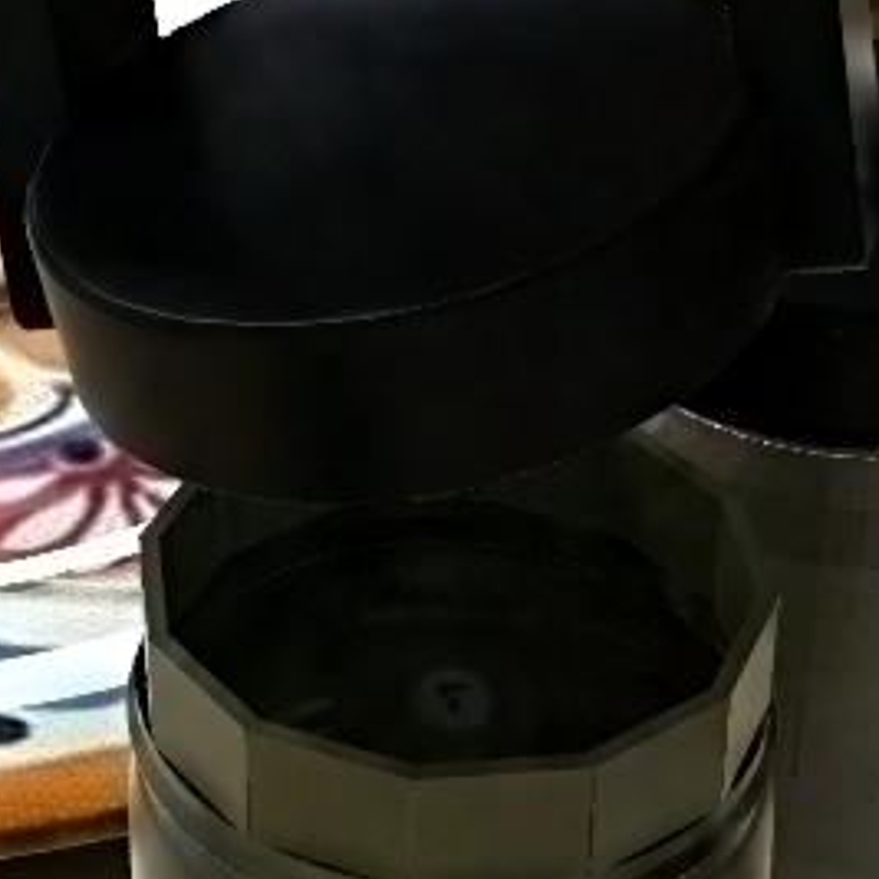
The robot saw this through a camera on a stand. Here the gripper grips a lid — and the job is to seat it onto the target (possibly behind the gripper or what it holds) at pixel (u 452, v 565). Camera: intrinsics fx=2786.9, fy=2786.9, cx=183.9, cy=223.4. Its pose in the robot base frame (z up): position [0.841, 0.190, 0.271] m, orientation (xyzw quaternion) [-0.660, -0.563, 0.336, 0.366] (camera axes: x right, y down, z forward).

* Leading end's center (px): (424, 276)
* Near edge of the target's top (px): (450, 781)
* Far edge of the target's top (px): (453, 387)
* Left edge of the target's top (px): (135, 555)
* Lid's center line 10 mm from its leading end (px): (394, 154)
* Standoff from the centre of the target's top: 1.91 cm
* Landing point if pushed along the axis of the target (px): (421, 500)
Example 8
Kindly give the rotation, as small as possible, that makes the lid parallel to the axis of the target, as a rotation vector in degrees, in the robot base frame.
[-12, 2, 0]
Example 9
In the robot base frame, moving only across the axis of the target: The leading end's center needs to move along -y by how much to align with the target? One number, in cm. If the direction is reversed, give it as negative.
-0.05
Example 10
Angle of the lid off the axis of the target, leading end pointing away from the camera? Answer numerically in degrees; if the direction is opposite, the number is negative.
1
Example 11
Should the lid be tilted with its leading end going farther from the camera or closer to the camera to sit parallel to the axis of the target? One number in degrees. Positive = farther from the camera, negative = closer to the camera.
-1
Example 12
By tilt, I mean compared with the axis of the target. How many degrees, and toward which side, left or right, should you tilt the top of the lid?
12 degrees, right
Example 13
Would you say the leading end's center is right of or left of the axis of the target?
Left
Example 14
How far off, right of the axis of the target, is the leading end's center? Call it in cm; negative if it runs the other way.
-0.23
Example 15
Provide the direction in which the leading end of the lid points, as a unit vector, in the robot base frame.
[0.03, 0.21, -0.98]
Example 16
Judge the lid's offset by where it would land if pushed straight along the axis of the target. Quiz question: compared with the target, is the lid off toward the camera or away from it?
Away from it
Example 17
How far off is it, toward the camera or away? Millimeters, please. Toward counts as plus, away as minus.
-7.6 mm
